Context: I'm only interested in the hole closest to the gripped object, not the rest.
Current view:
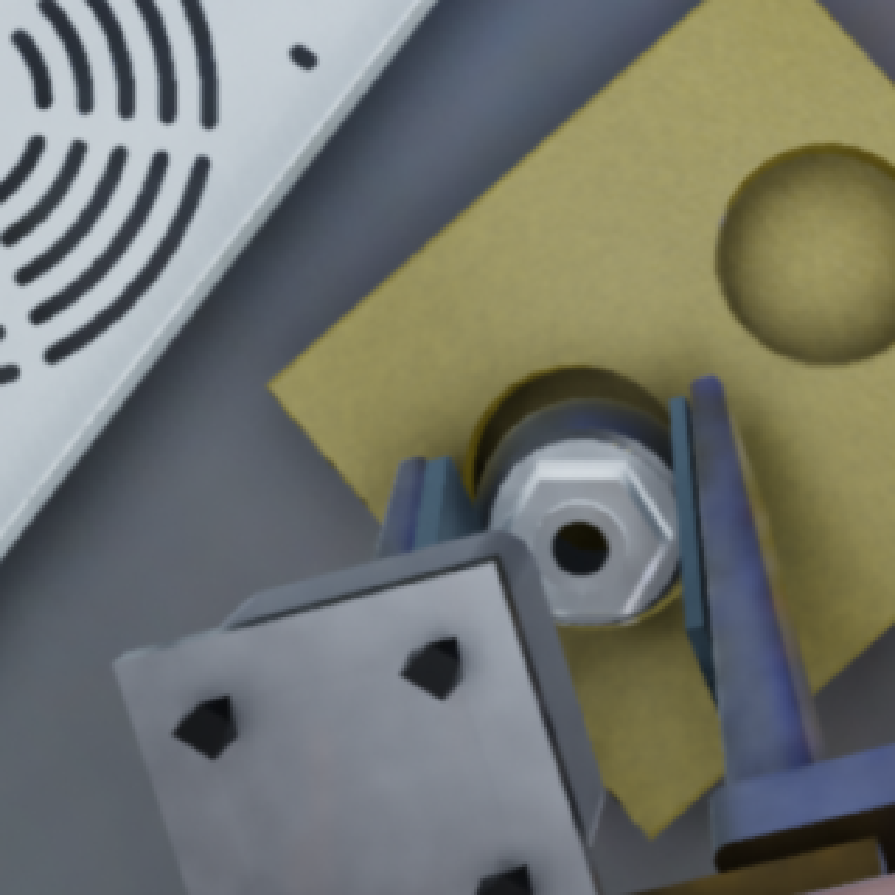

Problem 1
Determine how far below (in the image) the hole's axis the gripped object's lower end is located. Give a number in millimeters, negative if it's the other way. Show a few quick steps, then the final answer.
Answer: Leading end at (593,508), hole at (574,477)
Gap along the axis ≈ 10.5 mm
Pushed straight in, it lands at (599,504)
Its miss has a component of 27.6 px down in the image
Scale that way ≈ 7.42 px/mm
Offset = 27.6 / 7.42 = 3.7 mm
Answer: 3.7
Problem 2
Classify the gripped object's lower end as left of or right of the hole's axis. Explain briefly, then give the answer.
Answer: Leading end at (593,508), hole at (574,477)
Gap along the axis ≈ 10.5 mm
Pushed straight in, it lands at (599,504)
Its miss has a component of 24.6 px right
Scale that way ≈ 7.34 px/mm
Offset = 24.6 / 7.34 = 3.4 mm
Answer: Right
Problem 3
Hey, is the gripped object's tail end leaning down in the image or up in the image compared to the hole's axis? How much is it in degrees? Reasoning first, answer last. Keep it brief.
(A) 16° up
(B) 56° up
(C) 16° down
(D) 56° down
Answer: Leading end at (593,508)
10 mm back along its center line: (584,534)
If it were straight, that would be at (586,512)
The difference has a component of 22.2 px down in the image
At about 8.18 px/mm, that's 22.2 / 8.18 = 2.7 mm
Its tail end leans asin(2.7 / 10) = 16° that way, so its leading end points up in the image
Answer: C
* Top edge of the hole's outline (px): (575,364)
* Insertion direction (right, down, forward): [0.05, 0.09, 0.99]
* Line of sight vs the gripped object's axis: 20°
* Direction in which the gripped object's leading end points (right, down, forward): [0.08, -0.18, 0.98]
